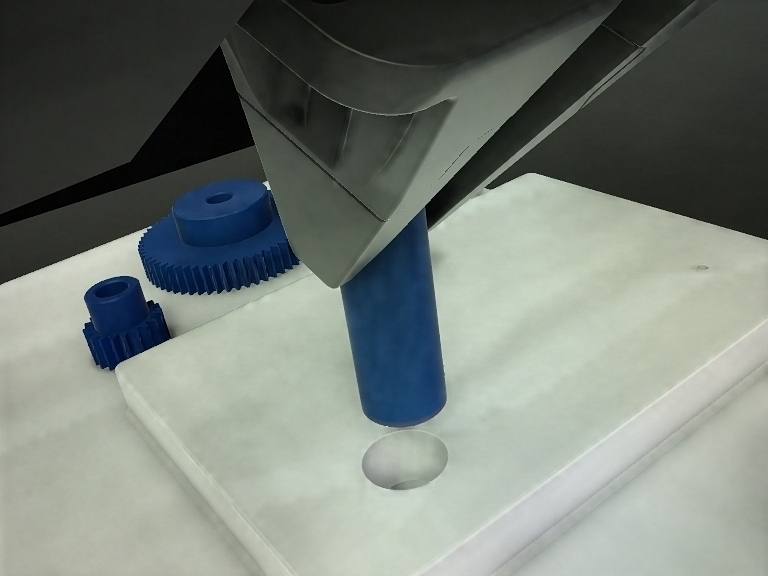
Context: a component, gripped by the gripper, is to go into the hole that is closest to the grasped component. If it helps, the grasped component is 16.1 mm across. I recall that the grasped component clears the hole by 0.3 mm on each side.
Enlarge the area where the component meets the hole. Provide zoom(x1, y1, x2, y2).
zoom(210, 206, 580, 576)
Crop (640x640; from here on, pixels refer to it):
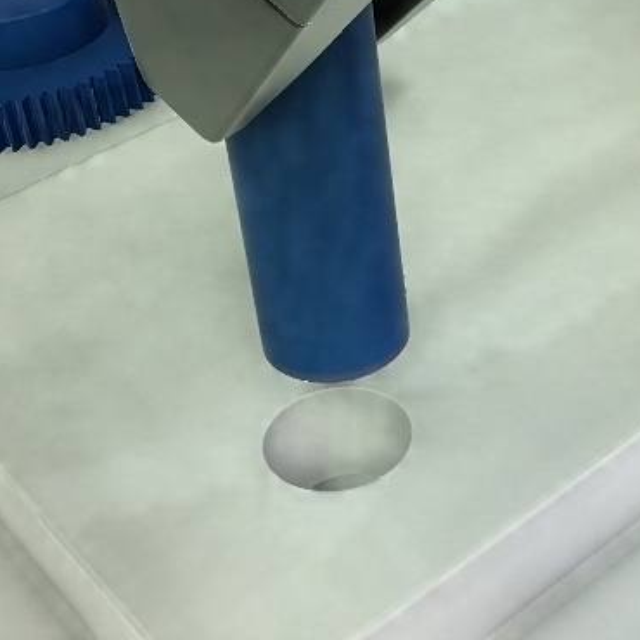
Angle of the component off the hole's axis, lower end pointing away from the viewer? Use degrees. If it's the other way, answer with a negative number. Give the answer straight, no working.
-1
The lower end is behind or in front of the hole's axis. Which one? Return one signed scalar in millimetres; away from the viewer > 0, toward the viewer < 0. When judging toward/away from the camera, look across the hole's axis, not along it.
+1
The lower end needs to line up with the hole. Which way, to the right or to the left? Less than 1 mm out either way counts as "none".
left
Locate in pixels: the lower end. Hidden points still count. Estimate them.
(336, 339)
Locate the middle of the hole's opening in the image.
(336, 436)
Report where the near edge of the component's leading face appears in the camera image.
(344, 385)
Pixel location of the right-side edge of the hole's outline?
(410, 423)
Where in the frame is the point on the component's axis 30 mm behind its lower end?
(299, 93)
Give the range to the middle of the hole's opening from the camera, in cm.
15.8 cm
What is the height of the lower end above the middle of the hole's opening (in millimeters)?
13 mm
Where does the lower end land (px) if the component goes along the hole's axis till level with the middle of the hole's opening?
(351, 428)
